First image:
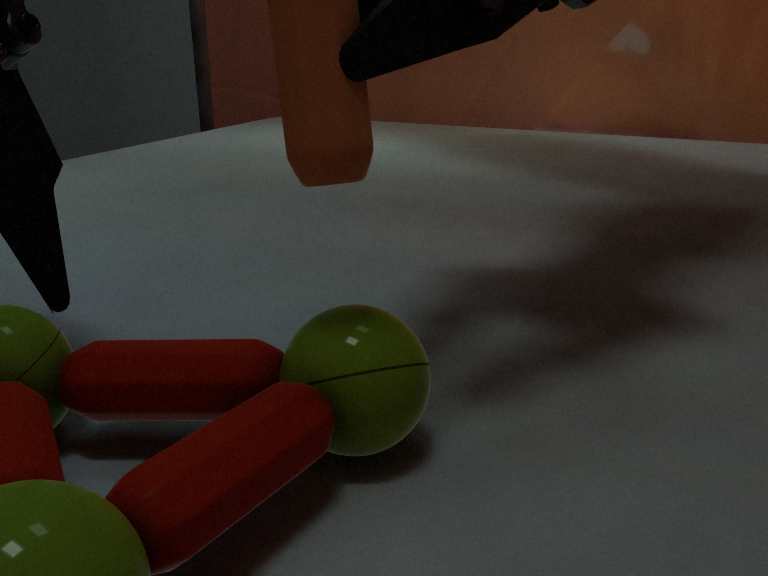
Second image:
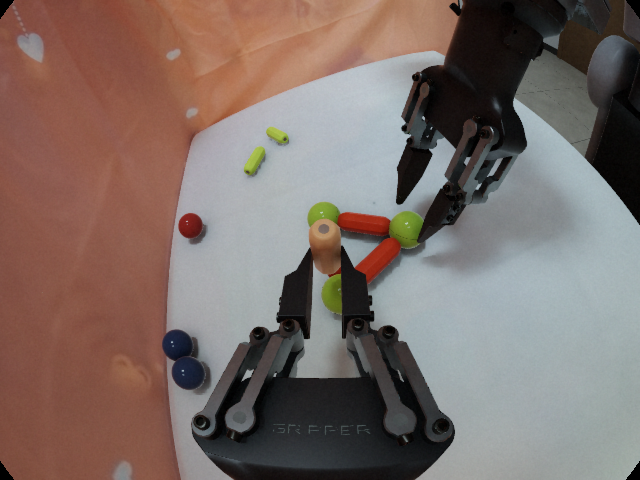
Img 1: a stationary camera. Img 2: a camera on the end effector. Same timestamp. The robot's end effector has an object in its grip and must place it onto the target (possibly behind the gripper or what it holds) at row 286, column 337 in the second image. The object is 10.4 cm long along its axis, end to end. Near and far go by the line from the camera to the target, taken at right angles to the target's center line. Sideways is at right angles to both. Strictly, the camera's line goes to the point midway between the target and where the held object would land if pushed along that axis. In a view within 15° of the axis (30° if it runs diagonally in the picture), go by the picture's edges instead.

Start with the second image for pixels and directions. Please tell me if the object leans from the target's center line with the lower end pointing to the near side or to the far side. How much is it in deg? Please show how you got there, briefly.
Lower end at (329, 278)
50 mm back along its center line: (326, 251)
If it were straight, that would be at (310, 246)
The difference has a component of 10.9 px to the near side
At about 1.31 px/mm, that's 10.9 / 1.31 = 8.3 mm
Its tail end leans asin(8.3 / 50) = 10° that way, so its lower end points to the far side
So: far side, 10 degrees
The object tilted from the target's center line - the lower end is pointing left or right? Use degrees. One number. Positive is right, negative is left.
-8
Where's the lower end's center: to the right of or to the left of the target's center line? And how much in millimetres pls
left, 1.7 mm
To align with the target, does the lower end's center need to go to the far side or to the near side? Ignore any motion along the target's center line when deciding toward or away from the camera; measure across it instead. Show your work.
The second image: lower end at (329, 278), target at (337, 286)
The first image: lower end at (348, 310), target at (353, 309)
Let g be the gap along the axis, d the offset away from the second image's camera, and s the offset to the right in the second image
s ≈ -1.7 mm
In the second image it looks 8.6 mm out along the axis: 0.43 g + 0.9 d + 0.01 s = 8.6
In the first image it looks -0.1 mm out along the axis: 0.93 g - 0.34 d + 0.11 s = -0.1
Solving: g = 3.1 mm, d = 8.1 mm
So: near side
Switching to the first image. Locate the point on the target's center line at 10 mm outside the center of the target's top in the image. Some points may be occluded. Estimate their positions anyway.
(351, 266)
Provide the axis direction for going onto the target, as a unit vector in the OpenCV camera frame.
[0.01, 0.94, 0.34]
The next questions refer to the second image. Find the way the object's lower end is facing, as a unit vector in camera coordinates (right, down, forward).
[0.08, 0.47, 0.88]
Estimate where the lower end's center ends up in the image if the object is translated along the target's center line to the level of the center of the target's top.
(330, 279)
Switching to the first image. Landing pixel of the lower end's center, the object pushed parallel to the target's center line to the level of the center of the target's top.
(349, 323)
